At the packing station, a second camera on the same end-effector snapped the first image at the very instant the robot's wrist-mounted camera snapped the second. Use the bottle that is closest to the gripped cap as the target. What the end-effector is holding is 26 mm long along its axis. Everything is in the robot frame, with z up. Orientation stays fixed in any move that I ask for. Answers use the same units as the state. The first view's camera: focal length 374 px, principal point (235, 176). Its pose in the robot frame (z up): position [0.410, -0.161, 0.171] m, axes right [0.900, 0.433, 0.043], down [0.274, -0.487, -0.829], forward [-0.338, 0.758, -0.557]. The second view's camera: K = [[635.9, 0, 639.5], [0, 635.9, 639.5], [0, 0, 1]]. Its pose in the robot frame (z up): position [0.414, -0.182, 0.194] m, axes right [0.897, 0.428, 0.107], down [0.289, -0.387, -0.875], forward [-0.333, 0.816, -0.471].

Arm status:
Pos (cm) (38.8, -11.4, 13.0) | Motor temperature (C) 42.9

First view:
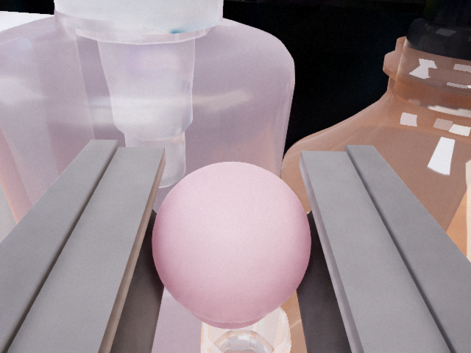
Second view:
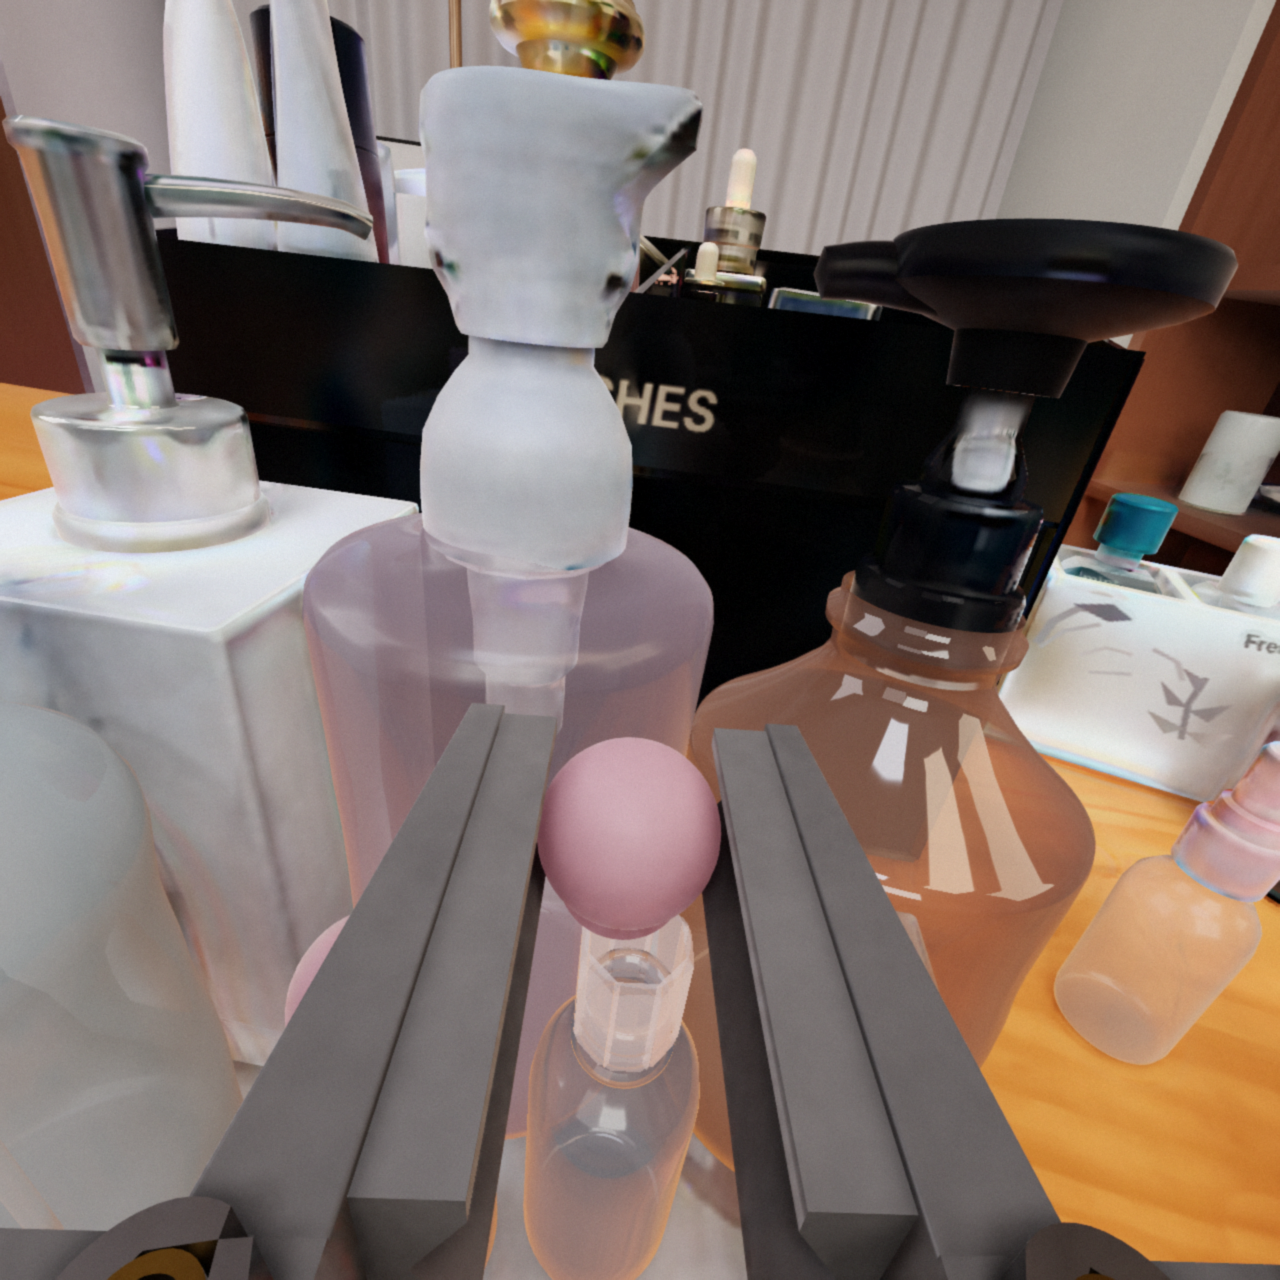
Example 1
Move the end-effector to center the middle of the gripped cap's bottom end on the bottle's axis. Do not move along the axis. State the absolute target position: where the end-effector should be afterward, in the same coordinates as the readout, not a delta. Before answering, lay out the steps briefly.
Now at (38.8, -11.4, 13.0)
Move by (0.4, -0.1, 0.0)
x: 38.8 + 0.4 = 39.2
y: -11.4 - 0.1 = -11.5
z: 13.0 + 0.0 = 13.0
Answer: (39.2, -11.5, 13.0)
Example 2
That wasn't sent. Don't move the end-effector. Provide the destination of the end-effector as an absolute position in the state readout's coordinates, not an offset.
(38.8, -11.4, 13.0)
